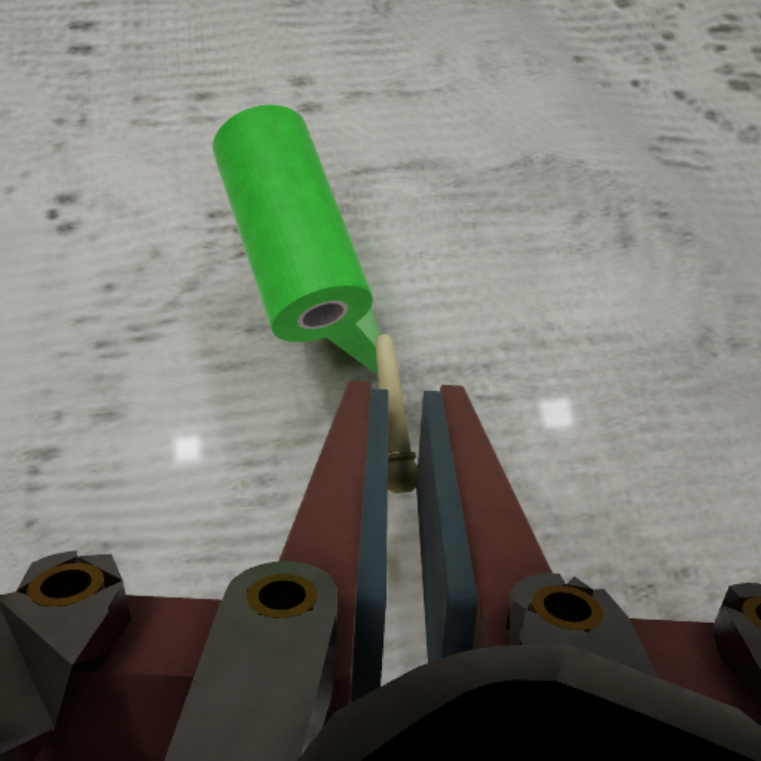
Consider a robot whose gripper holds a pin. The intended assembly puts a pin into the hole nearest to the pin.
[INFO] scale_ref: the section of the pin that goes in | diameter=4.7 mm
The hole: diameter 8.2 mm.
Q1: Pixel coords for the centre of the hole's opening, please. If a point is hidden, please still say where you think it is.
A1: (323, 315)
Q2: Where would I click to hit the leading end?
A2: (383, 336)
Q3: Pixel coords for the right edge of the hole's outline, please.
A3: (343, 307)
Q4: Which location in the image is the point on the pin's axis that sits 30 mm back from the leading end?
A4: (403, 492)
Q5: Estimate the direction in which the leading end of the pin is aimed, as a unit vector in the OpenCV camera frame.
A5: [-0.12, -0.97, 0.23]
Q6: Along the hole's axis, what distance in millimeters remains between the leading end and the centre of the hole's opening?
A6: 6.4 mm
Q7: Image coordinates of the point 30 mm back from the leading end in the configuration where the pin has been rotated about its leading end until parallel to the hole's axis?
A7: (439, 481)
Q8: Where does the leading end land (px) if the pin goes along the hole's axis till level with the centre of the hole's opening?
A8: (372, 307)
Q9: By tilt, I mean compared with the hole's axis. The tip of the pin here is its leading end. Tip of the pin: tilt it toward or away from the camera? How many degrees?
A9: Away, 6°
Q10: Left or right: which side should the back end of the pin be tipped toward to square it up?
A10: Right
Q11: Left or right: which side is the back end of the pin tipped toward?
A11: Left
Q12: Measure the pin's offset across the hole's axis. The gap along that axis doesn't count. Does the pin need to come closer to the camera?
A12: Yes.
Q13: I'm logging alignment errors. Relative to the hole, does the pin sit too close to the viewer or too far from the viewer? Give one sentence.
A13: It sits too far from the viewer.
